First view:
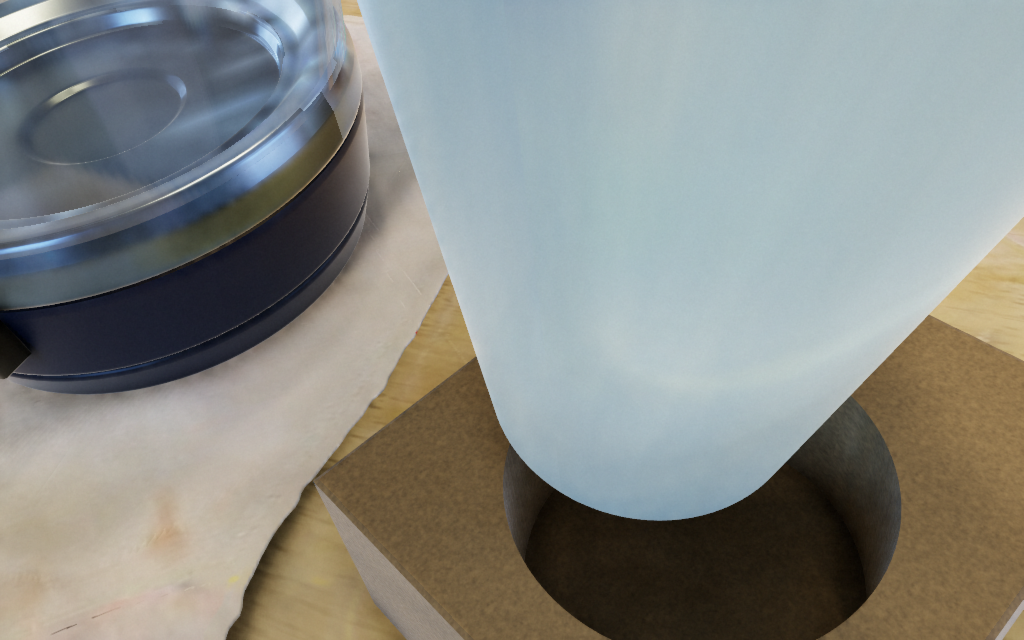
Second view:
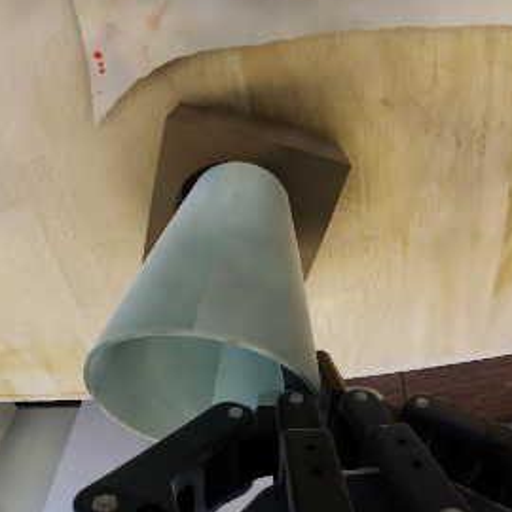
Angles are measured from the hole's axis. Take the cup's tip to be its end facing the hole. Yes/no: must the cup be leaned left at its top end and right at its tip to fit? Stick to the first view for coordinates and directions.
yes
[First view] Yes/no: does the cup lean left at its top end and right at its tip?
no
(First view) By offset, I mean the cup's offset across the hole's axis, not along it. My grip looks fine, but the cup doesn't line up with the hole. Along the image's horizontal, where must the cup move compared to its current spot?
To the right of it.
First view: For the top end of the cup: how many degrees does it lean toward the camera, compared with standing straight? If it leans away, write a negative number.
+8°
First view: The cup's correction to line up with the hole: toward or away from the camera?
Toward
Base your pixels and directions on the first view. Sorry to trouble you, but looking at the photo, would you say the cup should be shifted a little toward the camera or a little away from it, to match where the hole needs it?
toward
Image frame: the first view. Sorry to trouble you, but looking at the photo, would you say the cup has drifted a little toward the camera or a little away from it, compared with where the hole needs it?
away
